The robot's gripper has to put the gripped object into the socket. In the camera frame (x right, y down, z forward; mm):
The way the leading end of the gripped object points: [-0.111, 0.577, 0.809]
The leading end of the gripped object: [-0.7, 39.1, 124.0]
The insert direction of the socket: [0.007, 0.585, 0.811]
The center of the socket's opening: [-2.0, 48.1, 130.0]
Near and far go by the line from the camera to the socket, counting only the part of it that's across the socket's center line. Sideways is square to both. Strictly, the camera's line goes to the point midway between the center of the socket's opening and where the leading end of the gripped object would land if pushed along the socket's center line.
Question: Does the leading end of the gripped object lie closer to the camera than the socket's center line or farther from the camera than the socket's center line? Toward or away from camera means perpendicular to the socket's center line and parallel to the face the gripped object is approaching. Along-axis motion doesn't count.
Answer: Farther
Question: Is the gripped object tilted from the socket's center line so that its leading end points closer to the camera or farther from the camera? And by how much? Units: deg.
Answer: Farther, 1°
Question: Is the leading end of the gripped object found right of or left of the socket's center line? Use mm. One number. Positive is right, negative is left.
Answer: 2
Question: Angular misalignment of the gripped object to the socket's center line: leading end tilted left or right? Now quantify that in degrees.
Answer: Left, 7°
